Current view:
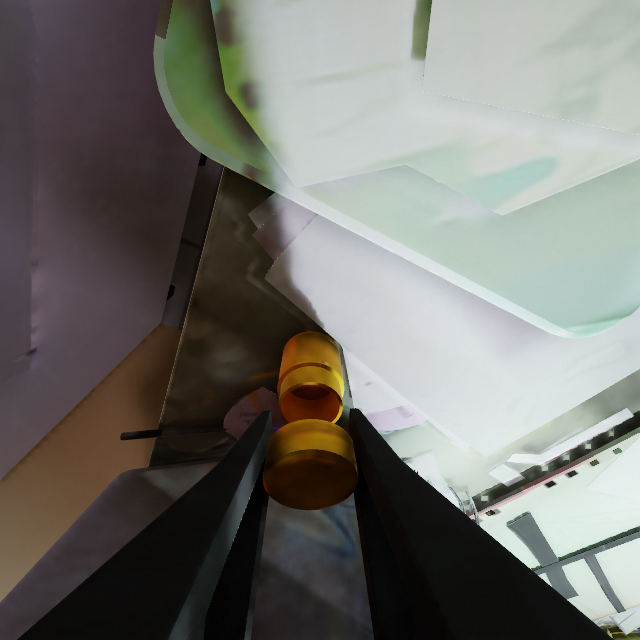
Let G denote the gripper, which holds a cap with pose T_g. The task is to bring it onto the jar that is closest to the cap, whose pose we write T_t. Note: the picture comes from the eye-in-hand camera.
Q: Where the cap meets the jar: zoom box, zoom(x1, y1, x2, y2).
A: zoom(240, 370, 380, 510)
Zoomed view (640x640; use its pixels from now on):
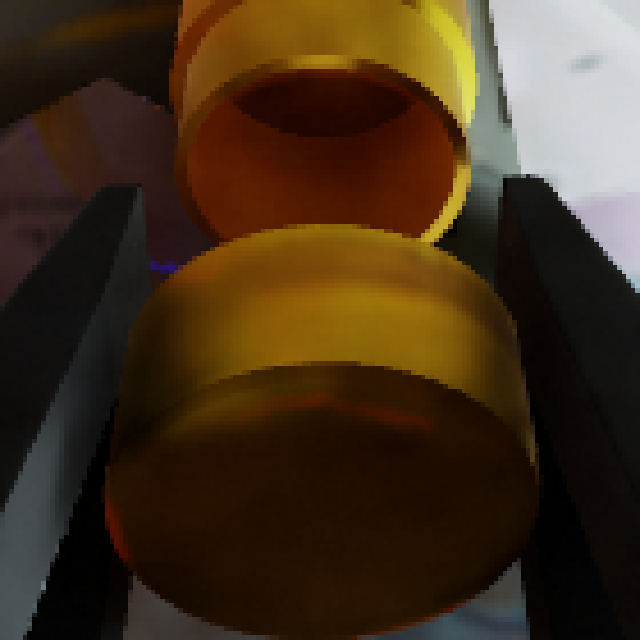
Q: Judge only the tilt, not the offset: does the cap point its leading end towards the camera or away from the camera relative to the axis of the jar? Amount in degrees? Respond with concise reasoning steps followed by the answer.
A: If it were straight, the cap would be seen about 51° from end-on
It's seen about 51° from end-on
Its tail end leans 51 - 51 = 0°
So: 0°
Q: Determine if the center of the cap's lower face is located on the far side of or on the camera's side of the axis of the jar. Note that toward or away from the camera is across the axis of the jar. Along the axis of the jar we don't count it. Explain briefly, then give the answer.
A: Leading end at (323, 370), jar at (322, 173)
Gap along the axis ≈ 17.4 mm
Pushed straight on, it lands at (325, 194)
Its miss has a component of 21.7 px away from the camera
Scale that way ≈ 9.11 px/mm
Offset = 21.7 / 9.11 = 2.4 mm
So: Far side
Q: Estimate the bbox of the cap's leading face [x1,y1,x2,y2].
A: [124, 224, 520, 498]
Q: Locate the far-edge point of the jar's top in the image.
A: (320, 281)
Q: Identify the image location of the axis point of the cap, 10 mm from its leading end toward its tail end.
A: (323, 500)
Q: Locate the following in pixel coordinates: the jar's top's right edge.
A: (471, 174)
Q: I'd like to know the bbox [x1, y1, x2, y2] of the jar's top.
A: [174, 55, 469, 280]
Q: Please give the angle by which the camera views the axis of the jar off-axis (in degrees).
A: 43°
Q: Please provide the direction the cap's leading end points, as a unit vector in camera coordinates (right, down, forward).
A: [-0.03, -0.45, 0.89]
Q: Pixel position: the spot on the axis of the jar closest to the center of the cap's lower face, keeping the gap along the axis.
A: (319, 347)
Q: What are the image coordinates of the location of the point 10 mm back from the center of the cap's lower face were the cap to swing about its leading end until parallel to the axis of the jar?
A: (321, 500)
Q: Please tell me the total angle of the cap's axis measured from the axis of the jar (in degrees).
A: 1°
